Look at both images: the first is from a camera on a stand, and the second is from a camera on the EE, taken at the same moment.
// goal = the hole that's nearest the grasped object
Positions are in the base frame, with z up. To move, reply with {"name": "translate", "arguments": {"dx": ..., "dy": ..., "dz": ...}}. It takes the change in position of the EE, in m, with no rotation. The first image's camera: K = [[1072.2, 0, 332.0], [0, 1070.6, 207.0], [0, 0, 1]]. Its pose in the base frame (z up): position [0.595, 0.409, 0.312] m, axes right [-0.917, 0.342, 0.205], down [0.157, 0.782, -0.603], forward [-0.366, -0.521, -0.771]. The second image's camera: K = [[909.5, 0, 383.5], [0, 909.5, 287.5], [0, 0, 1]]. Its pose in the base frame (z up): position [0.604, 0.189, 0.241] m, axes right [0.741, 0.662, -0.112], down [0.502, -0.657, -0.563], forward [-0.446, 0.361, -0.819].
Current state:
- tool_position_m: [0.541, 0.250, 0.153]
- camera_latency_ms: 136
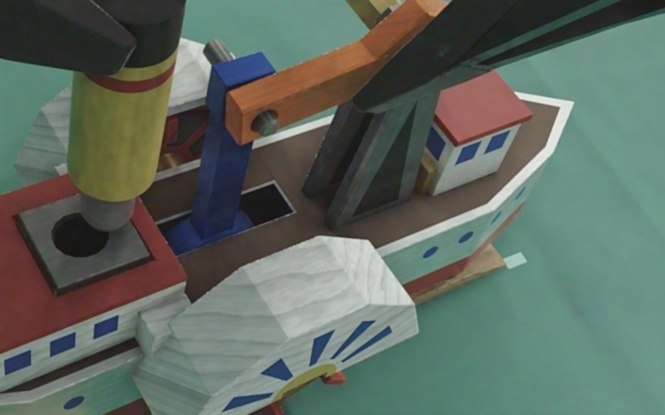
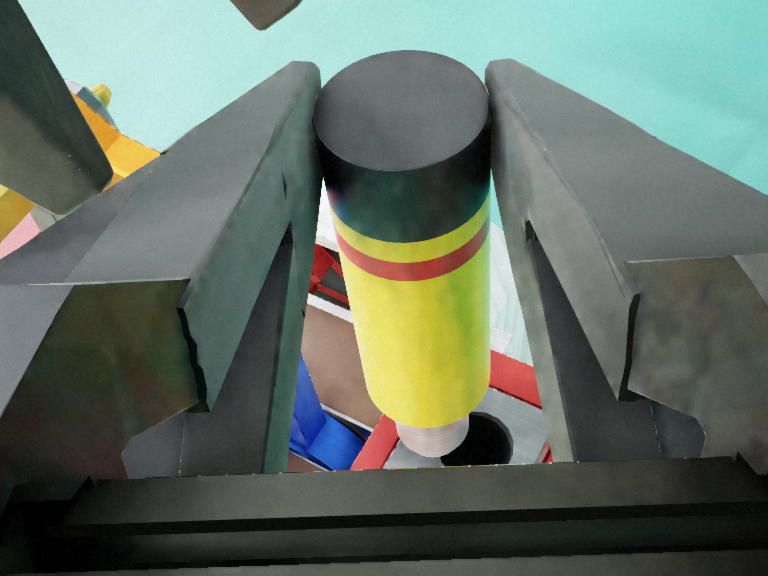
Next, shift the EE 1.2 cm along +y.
{"name": "translate", "arguments": {"dx": 0.000, "dy": 0.012, "dz": 0.000}}
